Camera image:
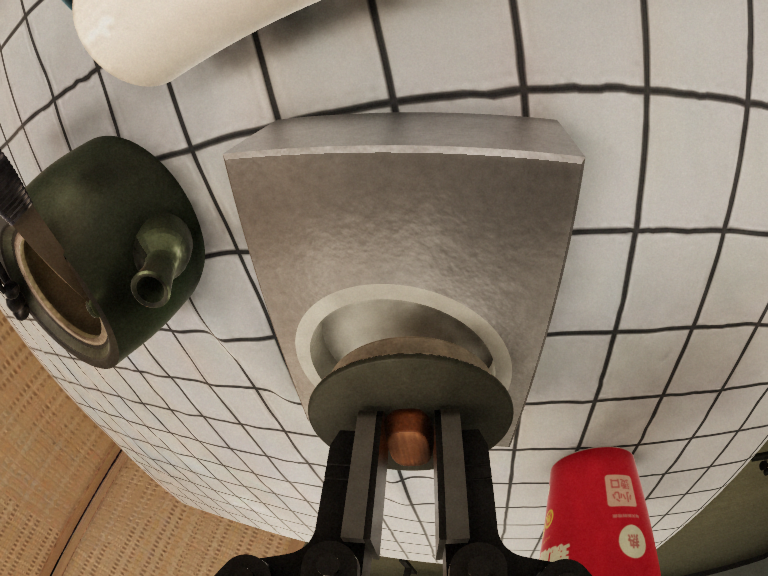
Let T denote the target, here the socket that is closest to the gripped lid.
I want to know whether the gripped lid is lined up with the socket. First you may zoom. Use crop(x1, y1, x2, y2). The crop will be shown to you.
crop(260, 170, 640, 550)
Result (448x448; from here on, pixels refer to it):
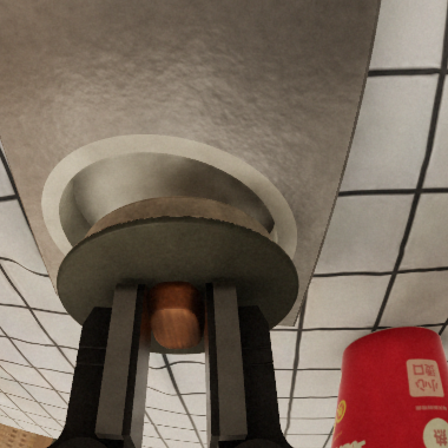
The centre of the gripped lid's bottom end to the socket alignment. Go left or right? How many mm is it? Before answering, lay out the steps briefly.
Leading end at [178, 263], socket at [164, 238]
Gap along the axis ≈ 7.6 mm
Pushed straight in, it lands at [182, 241]
Its miss has a component of 17.9 px right
Scale that way ≈ 3.6 px/mm
Offset = 17.9 / 3.6 = 5.0 mm
Final answer: Left, 5.0 mm
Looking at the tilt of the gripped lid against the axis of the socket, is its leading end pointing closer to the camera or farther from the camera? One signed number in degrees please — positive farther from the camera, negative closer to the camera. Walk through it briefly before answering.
If it were straight, the gripped lid would be seen about 54° from end-on
It's seen about 53° from end-on
Its rear end leans 54 - 53 = 1° closer to the camera, so its leading end points farther from the camera
Final answer: 1
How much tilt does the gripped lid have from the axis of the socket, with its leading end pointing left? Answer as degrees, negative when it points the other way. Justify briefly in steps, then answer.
Leading end at [178, 263]
20 mm back along its center line: [176, 328]
If it were straight, that would be at [164, 327]
The difference has a component of 12.3 px right
At about 4.17 px/mm, that's 12.3 / 4.17 = 2.9 mm
Its rear end leans asin(2.9 / 20) = 8° that way, so its leading end points left
Final answer: 8
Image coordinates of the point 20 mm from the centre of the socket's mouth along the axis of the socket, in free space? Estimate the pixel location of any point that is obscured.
[150, 298]
